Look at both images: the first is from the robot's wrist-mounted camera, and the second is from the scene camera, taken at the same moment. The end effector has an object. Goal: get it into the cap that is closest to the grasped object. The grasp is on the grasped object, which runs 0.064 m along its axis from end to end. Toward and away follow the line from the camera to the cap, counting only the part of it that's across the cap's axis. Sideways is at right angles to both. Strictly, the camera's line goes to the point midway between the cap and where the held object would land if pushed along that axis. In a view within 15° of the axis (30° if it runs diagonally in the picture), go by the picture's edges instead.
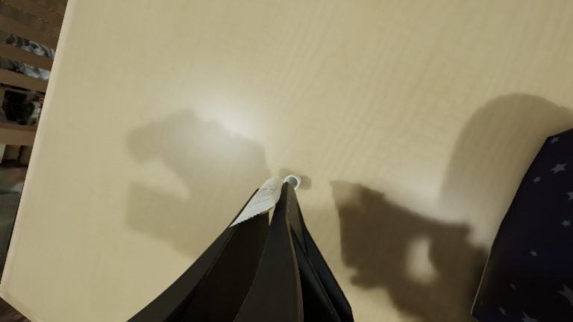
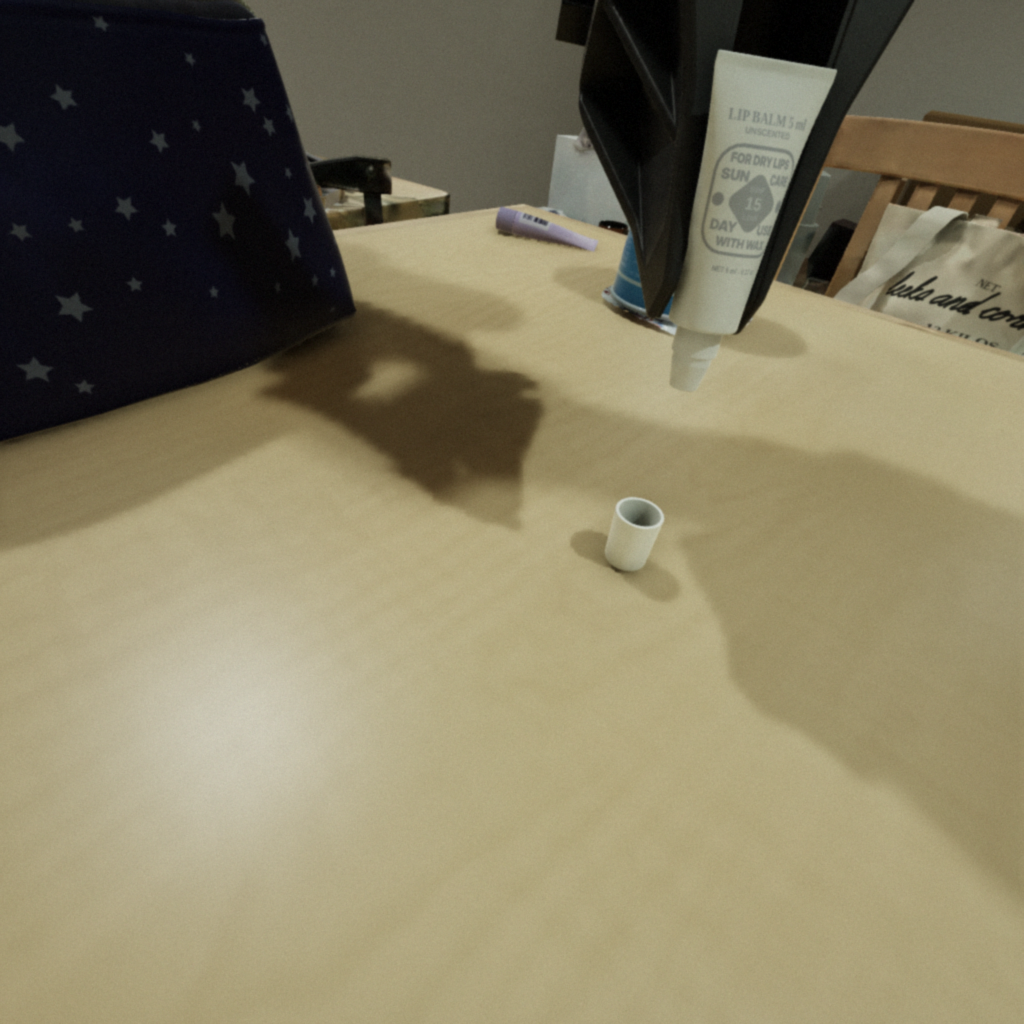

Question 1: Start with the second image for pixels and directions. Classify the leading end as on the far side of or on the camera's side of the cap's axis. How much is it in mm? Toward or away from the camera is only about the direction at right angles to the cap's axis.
Camera's side, 7 mm
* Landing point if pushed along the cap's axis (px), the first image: [291, 175]
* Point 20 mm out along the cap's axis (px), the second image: [657, 458]
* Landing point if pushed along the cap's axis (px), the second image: [636, 526]
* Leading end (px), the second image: [682, 388]
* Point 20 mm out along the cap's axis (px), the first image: [287, 186]
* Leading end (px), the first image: [280, 182]
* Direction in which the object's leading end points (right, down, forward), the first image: [0.19, -0.14, 0.97]
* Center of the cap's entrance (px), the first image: [291, 182]
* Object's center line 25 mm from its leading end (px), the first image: [272, 192]
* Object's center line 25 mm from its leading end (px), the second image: [714, 281]
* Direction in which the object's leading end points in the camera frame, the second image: [-0.12, 0.82, 0.55]
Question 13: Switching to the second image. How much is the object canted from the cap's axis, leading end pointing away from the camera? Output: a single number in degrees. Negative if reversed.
-5
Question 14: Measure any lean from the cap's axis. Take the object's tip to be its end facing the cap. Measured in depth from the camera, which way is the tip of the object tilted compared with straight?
Toward the camera
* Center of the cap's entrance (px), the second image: [639, 512]
